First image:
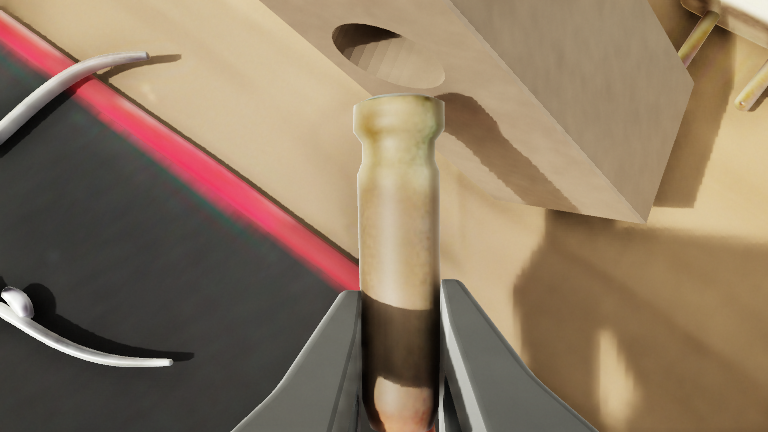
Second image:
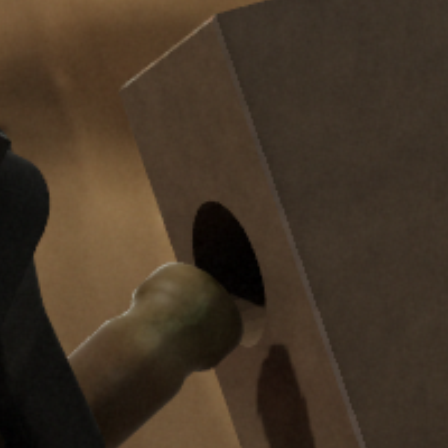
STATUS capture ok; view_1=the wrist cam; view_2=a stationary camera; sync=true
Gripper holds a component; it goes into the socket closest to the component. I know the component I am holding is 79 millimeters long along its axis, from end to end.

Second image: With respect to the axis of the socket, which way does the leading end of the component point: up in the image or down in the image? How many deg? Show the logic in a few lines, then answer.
Leading end at (202, 302)
10 mm back along its center line: (154, 350)
If it were straight, that would be at (131, 324)
The difference has a component of 31.4 px down in the image
At about 8.11 px/mm, that's 31.4 / 8.11 = 3.9 mm
Its back end leans asin(3.9 / 10) = 23° that way, so its leading end points up in the image
Final answer: Up, 23 degrees
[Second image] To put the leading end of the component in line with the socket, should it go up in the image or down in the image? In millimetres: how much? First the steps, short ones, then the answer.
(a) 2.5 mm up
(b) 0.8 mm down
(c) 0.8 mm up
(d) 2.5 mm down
Leading end at (202, 302), socket at (228, 273)
Gap along the axis ≈ 5.9 mm
Pushed straight in, it lands at (244, 289)
Its miss has a component of 19.6 px down in the image
Scale that way ≈ 7.96 px/mm
Offset = 19.6 / 7.96 = 2.5 mm
Final answer: a
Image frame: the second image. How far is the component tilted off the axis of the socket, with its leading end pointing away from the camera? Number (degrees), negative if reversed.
15
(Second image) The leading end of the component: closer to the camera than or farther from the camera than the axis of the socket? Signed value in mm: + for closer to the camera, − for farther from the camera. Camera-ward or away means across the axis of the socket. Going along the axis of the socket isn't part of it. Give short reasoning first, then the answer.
The second image: leading end at (202, 302), socket at (228, 273)
The first image: leading end at (398, 98), socket at (387, 57)
Let g be the gap along the axis, d the offset away from the second image's camera, and s the offset downward in the second image
s ≈ 2.5 mm
In the second image it looks 4.1 mm out along the axis: 0.92 g + 0.38 d = 4.1
In the first image it looks 4.3 mm across the axis (right is positive): -0.7 d + 0.71 s = 4.3
Solving: g = 5.9 mm, d = -3.6 mm
Final answer: 3.6
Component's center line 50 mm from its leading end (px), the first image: (412, 411)
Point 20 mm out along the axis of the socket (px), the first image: (339, 166)
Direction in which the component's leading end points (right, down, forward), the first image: [-0.04, -1.00, 0.04]
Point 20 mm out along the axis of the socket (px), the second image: (86, 317)
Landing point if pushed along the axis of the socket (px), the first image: (412, 66)
